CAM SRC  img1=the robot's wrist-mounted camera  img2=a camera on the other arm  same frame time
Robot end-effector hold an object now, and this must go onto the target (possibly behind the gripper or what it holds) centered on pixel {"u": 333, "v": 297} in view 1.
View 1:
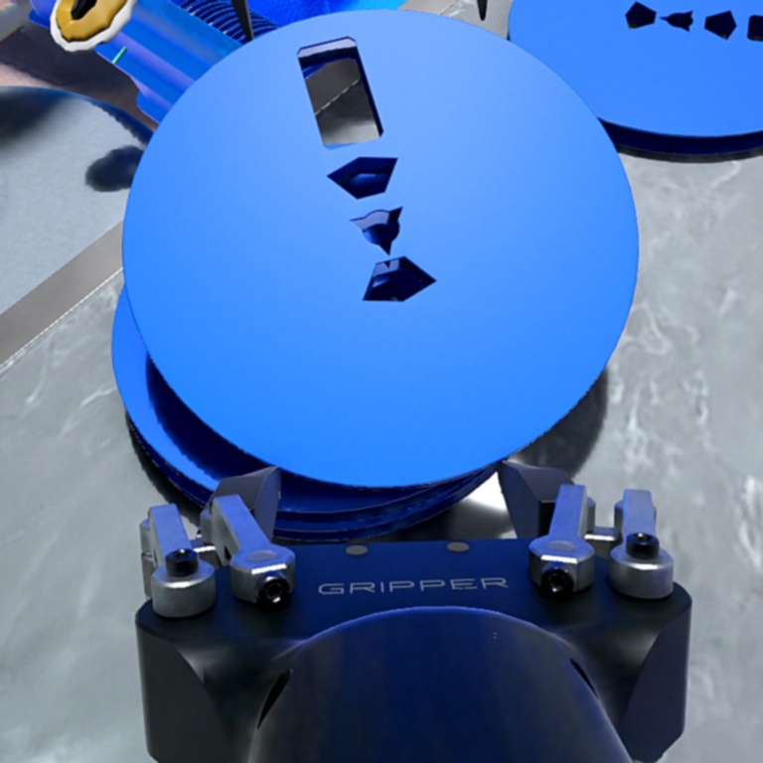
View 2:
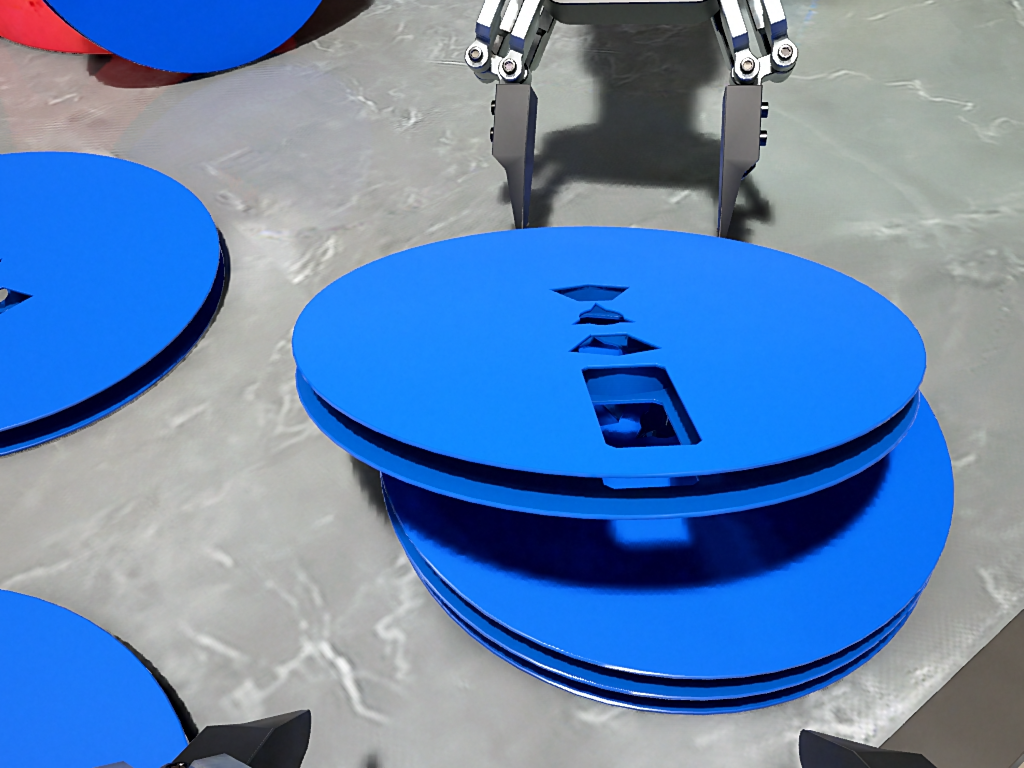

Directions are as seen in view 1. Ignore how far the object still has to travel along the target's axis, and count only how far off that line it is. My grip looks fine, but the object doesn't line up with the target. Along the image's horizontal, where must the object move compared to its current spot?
To the left of it.
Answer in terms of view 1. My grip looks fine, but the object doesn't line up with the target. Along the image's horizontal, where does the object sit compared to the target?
To the right of it.
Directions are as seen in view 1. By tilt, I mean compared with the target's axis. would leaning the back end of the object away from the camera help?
yes
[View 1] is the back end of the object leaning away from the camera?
no
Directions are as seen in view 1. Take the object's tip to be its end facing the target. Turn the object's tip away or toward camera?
toward
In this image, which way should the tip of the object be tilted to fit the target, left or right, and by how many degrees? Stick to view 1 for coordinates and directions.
Right, 2 degrees
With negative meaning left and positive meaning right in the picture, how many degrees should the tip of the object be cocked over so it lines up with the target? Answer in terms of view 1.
2°
